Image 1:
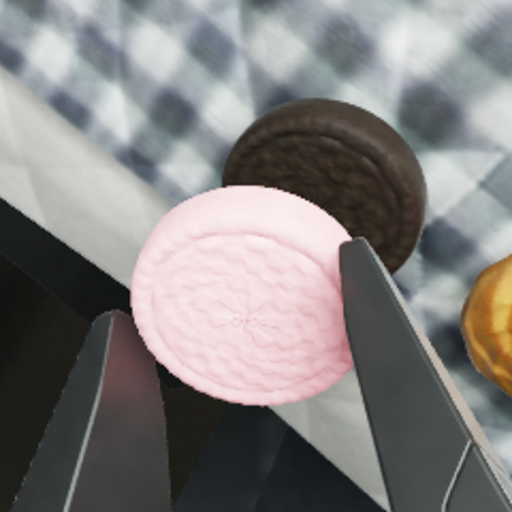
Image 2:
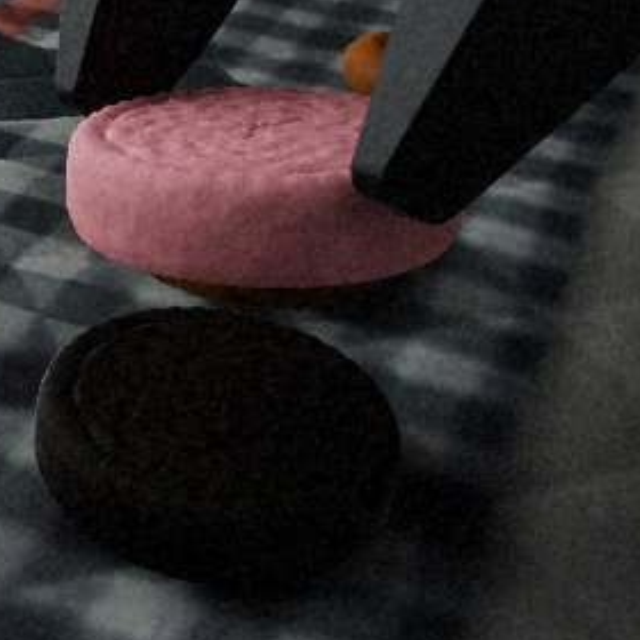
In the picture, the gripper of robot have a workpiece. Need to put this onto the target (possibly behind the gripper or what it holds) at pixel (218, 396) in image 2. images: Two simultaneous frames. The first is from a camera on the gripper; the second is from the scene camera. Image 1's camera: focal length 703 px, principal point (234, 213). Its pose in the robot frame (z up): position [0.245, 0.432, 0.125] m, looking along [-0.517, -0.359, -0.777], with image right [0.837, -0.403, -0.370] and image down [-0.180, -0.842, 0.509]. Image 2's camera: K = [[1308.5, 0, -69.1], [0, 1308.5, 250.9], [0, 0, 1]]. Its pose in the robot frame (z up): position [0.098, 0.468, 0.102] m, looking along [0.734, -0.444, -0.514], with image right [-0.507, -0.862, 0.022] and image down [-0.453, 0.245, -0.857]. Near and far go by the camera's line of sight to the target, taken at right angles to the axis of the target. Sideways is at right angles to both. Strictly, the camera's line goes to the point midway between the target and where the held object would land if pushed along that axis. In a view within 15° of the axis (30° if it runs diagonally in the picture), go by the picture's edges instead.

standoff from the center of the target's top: 25 mm
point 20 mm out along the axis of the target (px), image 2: (243, 248)
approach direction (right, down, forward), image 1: [0.37, -0.51, 0.78]
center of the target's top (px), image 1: (313, 213)
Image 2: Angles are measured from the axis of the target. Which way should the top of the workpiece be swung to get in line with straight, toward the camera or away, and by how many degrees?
Toward the camera, 10°
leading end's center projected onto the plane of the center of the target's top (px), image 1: (298, 209)
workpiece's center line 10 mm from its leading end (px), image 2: (261, 127)
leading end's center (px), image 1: (254, 284)
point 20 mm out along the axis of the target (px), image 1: (281, 271)
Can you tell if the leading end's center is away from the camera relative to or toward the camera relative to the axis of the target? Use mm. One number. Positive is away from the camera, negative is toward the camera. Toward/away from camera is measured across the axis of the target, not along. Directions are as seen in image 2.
-3
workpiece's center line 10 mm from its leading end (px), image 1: (245, 320)
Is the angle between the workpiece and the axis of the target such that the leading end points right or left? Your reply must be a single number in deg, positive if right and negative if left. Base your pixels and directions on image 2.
+7
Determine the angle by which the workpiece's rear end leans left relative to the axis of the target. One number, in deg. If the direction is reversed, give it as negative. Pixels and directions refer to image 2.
+7
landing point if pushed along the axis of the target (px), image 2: (224, 412)
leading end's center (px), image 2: (258, 220)
